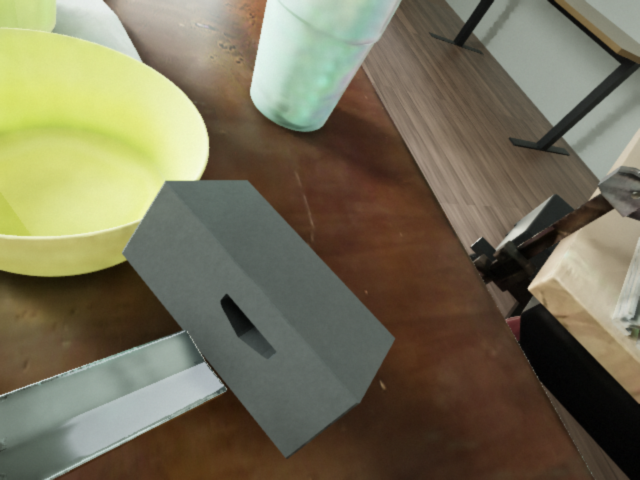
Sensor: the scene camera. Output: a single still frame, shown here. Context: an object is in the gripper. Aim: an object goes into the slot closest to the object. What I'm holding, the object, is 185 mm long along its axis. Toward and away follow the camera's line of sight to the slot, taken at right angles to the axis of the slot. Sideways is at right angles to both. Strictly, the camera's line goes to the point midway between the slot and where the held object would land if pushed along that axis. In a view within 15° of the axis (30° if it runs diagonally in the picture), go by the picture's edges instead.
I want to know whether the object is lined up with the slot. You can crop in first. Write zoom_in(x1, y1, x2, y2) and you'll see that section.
zoom_in(0, 100, 380, 480)
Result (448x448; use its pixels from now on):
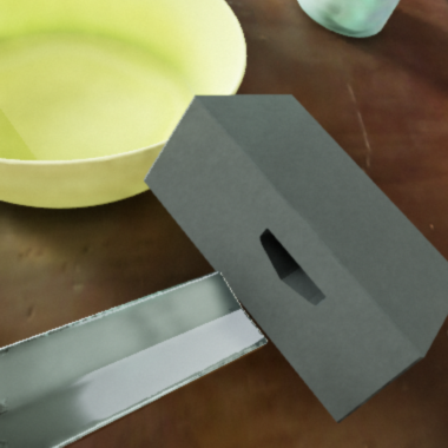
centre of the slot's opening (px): (288, 270)
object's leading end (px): (242, 308)
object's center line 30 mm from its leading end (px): (105, 367)
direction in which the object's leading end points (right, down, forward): [0.35, 0.03, 0.94]
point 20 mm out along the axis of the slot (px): (227, 309)
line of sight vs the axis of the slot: 42 degrees
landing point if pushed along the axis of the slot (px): (284, 280)

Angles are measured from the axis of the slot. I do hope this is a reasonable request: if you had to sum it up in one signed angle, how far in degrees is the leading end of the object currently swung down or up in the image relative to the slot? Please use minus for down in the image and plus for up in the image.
-7°

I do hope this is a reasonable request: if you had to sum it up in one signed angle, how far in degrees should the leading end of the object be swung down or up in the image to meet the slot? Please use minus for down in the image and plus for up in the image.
+7°

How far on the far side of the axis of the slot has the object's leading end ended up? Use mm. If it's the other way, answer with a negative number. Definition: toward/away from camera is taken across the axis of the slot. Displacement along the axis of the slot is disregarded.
+3

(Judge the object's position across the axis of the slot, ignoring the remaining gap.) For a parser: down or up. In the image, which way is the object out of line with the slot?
down

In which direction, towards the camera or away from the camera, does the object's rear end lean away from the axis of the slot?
towards

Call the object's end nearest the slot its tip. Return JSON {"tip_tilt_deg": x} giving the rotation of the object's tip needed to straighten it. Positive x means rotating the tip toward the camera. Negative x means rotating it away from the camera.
{"tip_tilt_deg": 8}
